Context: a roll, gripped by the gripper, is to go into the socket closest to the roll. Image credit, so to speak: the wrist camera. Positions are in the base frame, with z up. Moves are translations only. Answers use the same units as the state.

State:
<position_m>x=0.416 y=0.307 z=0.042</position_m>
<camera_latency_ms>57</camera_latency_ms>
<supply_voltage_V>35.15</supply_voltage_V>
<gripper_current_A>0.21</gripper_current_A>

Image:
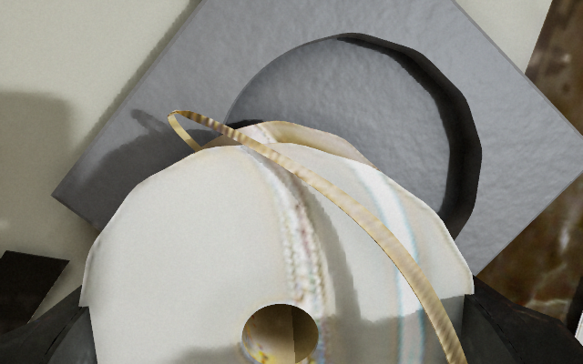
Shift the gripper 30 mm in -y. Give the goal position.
x=0.416 y=0.277 z=0.042
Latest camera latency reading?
57 ms
